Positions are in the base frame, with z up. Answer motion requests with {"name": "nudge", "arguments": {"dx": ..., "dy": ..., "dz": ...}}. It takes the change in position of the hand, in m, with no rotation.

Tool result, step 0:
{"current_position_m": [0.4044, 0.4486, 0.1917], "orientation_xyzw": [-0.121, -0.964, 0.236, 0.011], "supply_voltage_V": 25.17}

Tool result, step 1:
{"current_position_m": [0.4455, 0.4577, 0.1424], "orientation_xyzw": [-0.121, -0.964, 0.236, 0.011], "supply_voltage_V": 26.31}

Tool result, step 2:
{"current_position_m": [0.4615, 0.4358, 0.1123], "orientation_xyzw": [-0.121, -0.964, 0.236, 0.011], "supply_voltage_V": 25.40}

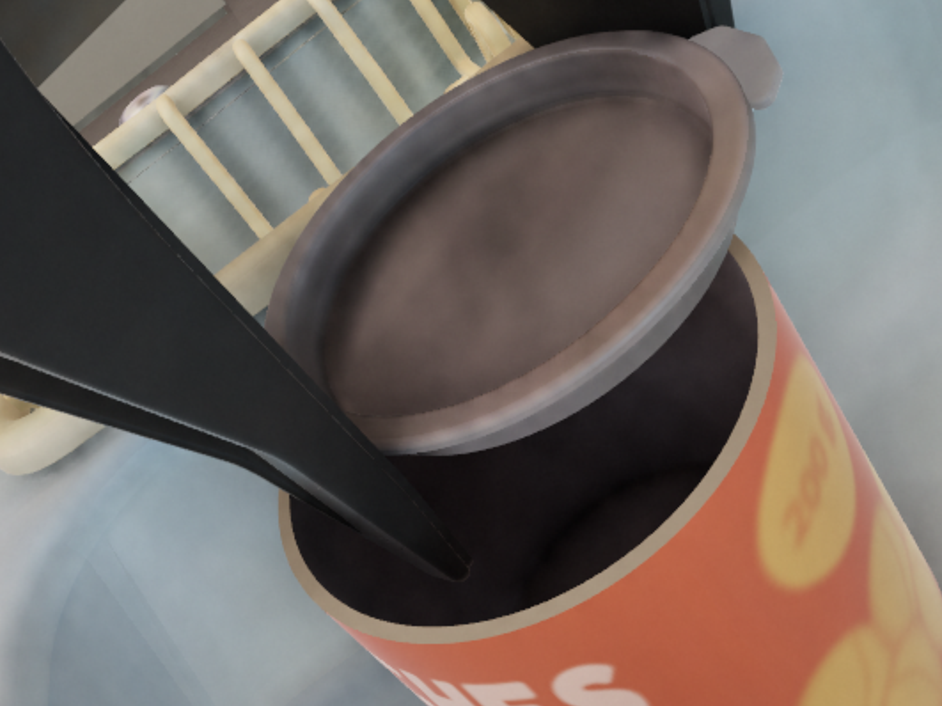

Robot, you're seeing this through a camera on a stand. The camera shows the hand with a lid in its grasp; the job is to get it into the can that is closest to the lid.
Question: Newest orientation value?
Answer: [-0.121, -0.964, 0.236, 0.011]
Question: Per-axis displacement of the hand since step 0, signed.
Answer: [0.0571, -0.0128, -0.0794]
